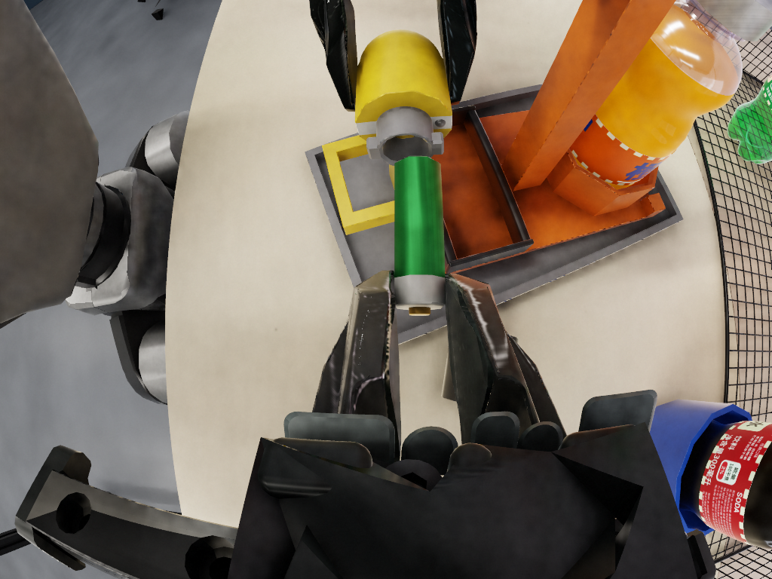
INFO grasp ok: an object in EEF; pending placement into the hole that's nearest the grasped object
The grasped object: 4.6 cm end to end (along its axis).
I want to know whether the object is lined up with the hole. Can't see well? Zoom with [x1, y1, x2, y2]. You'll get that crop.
[220, 60, 530, 370]
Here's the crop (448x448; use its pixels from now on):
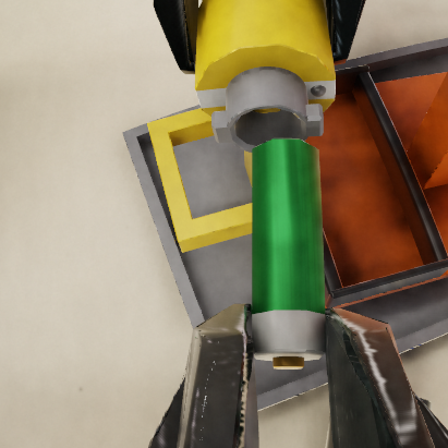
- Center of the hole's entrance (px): (268, 131)
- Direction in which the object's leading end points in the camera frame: [0.01, -0.99, 0.16]
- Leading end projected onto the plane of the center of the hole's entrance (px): (282, 113)

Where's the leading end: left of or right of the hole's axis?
Right

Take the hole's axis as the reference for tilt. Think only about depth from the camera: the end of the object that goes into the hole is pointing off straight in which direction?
Toward the camera

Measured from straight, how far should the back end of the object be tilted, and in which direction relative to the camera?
6°, toward the camera

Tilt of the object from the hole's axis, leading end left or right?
Right

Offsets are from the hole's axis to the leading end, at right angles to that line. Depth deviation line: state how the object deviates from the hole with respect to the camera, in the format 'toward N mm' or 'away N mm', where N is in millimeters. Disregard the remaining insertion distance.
toward 6.6 mm

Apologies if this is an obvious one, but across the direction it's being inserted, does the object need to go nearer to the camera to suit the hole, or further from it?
further
